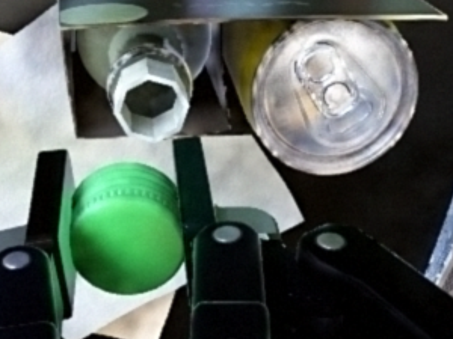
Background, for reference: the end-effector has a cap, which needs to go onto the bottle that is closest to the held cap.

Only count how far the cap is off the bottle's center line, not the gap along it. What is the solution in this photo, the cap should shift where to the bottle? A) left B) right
B

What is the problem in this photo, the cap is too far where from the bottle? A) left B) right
A

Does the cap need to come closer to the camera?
Yes.

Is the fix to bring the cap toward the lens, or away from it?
Toward the lens, 5.6 mm.
